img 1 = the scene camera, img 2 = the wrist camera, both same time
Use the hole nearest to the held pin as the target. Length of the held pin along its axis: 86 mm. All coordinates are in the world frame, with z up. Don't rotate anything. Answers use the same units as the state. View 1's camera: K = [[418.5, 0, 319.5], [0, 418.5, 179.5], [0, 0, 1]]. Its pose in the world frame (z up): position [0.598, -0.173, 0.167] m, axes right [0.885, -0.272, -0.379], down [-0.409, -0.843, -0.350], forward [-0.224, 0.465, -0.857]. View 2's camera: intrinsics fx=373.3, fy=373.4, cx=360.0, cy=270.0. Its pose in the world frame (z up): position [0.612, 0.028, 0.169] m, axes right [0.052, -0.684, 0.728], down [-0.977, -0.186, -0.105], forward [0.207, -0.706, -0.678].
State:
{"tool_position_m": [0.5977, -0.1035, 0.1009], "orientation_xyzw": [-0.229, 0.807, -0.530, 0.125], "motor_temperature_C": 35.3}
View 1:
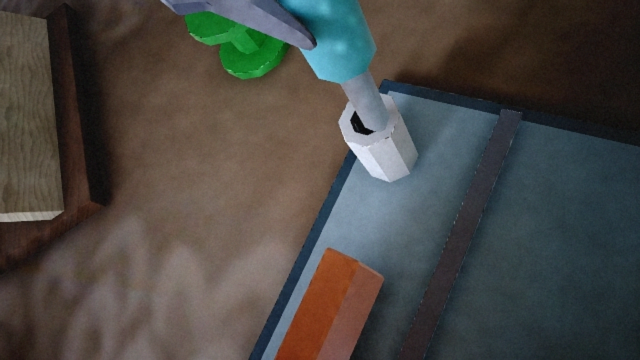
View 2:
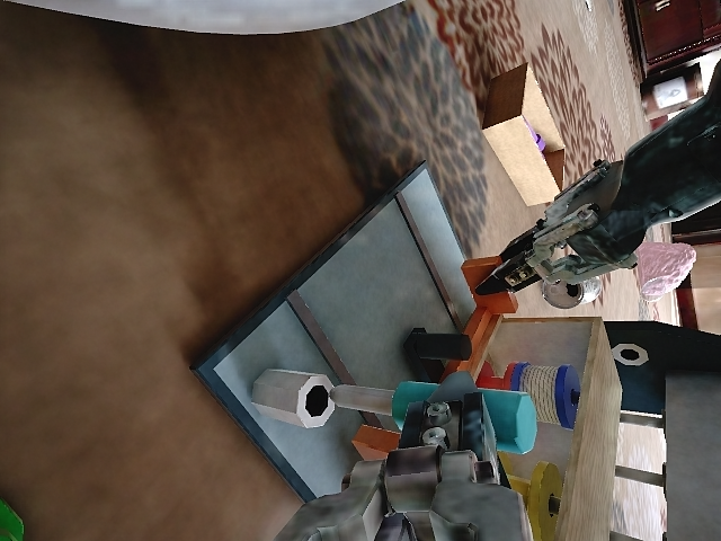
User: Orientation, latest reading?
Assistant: [-0.229, 0.807, -0.530, 0.125]
